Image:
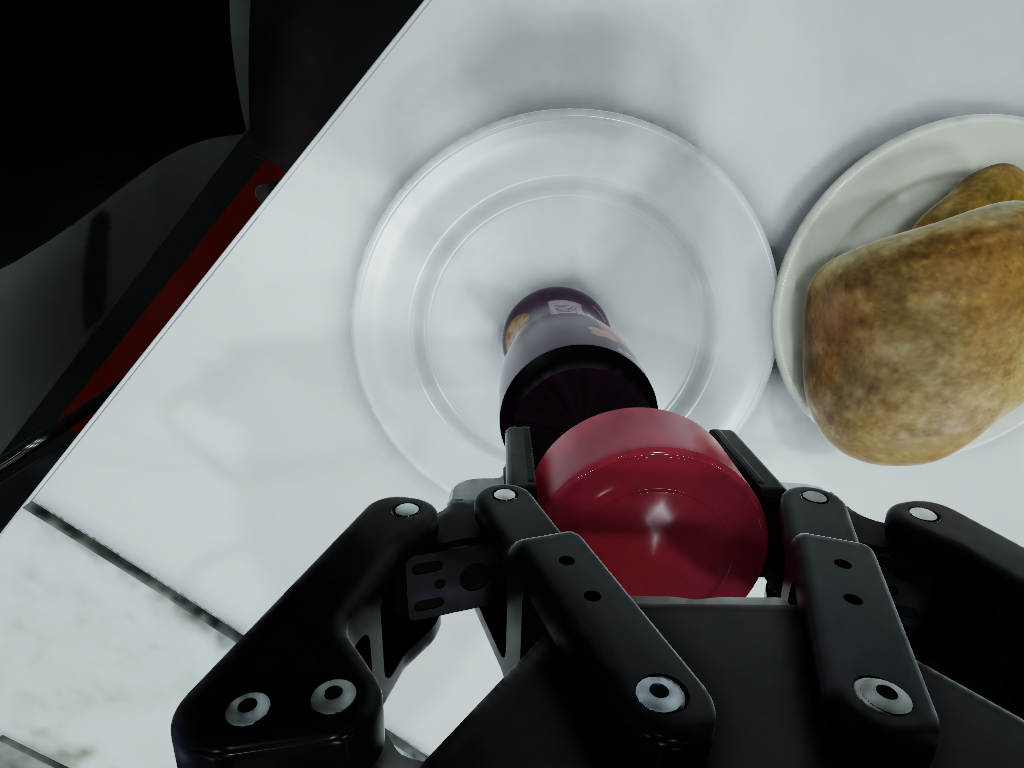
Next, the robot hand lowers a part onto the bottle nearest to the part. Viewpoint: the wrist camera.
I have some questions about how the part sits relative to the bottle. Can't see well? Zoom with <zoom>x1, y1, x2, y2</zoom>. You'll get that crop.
<zoom>490, 290, 840, 640</zoom>
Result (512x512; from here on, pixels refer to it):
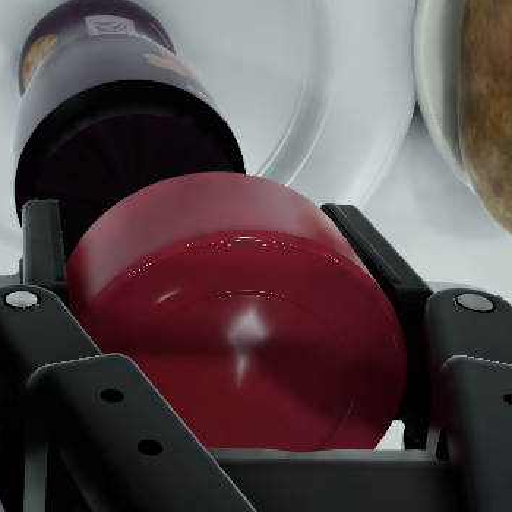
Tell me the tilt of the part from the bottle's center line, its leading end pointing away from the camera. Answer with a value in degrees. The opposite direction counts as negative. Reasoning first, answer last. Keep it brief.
Leading end at (206, 309)
20 mm back along its center line: (231, 382)
If it were straight, that would be at (232, 380)
The difference has a component of 2.4 px further from the camera
At about 5.84 px/mm, that's 2.4 / 5.84 = 0.4 mm
Its rear end leans asin(0.4 / 20) = 1° that way, so its leading end points nearer to the camera
Answer: -1
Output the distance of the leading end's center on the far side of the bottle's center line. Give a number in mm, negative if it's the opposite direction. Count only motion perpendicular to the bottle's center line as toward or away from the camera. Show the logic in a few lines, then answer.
Leading end at (206, 309), bottle at (136, 213)
Gap along the axis ≈ 33.9 mm
Pushed straight on, it lands at (174, 222)
Its miss has a component of 19.0 px further from the camera
Scale that way ≈ 4.54 px/mm
Offset = 19.0 / 4.54 = 4.2 mm
Answer: 4.2
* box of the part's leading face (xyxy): [55, 170, 357, 432]
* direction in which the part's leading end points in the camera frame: [0.00, -0.36, 0.93]
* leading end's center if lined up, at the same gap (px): (160, 299)
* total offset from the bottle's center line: 7.9 mm
